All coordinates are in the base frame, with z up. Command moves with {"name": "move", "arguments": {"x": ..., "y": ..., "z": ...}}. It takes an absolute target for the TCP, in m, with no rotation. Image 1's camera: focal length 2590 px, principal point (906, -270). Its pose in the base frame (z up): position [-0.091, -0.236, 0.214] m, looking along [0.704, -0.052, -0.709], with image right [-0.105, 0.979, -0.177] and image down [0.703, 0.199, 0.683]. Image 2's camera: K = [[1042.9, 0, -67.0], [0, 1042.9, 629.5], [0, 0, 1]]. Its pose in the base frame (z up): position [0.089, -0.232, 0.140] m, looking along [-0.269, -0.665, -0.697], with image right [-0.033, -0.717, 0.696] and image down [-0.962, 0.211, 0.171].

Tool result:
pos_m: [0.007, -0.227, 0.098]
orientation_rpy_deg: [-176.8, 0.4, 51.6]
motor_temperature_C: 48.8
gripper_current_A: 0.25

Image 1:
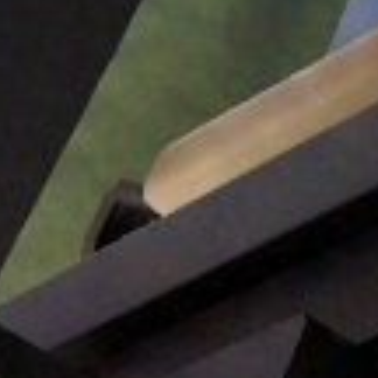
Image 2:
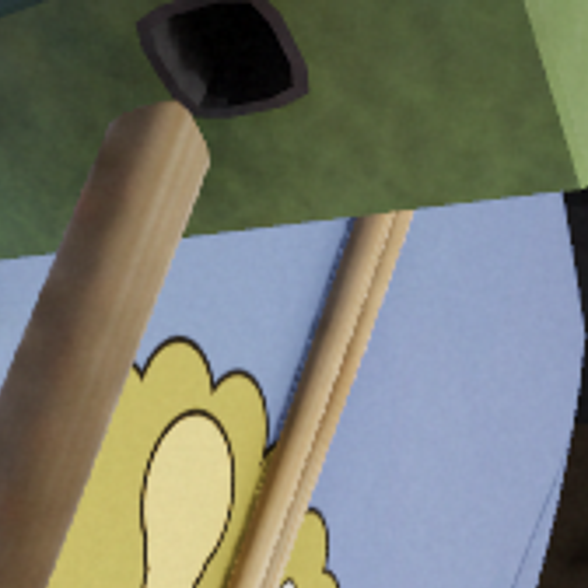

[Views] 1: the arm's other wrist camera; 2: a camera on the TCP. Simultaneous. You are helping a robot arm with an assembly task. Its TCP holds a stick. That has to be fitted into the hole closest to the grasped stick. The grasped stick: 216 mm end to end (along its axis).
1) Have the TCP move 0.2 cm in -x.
{"name": "move", "arguments": {"x": 0.005, "y": -0.227, "z": 0.098}}
